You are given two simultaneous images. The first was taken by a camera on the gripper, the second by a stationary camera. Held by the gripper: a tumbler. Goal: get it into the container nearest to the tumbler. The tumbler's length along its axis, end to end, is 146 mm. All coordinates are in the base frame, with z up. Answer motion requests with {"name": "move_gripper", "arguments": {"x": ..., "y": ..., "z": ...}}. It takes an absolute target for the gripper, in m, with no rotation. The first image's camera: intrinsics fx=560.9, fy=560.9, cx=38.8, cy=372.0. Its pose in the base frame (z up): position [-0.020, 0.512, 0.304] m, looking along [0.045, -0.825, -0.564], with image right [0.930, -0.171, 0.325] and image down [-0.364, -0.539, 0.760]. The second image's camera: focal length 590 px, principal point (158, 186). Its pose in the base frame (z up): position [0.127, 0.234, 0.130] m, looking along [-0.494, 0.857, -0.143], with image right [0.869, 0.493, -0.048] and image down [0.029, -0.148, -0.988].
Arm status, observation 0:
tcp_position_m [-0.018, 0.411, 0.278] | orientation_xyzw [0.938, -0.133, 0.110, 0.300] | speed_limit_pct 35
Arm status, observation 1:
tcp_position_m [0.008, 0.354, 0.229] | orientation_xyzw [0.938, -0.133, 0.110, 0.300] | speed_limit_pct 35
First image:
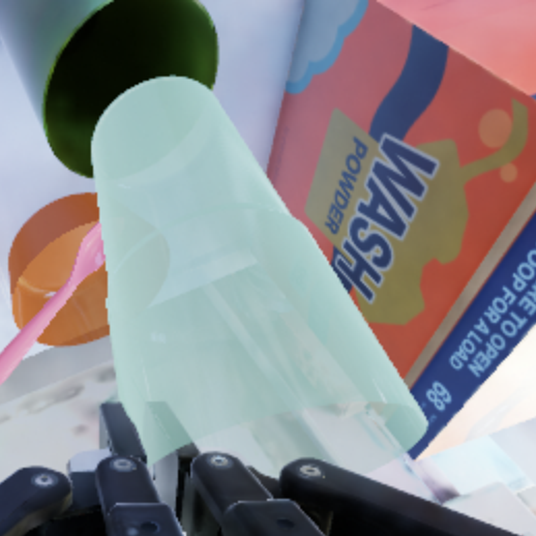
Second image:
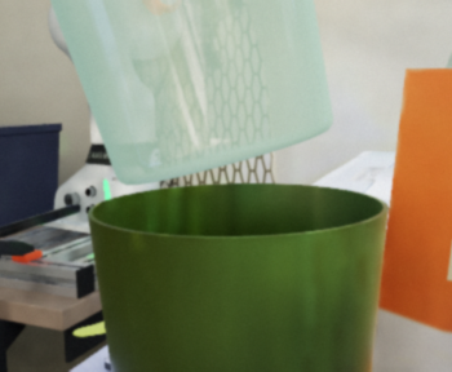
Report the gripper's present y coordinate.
0.354 m
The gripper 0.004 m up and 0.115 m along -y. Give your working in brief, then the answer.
Now at [0.008, 0.354, 0.229]
Move by [0.000, -0.115, 0.004]
x: 0.008 + 0.000 = 0.008
y: 0.354 - 0.115 = 0.239
z: 0.229 + 0.004 = 0.233
=> {"name": "move_gripper", "arguments": {"x": 0.008, "y": 0.239, "z": 0.233}}
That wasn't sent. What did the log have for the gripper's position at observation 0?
[-0.018, 0.411, 0.278]
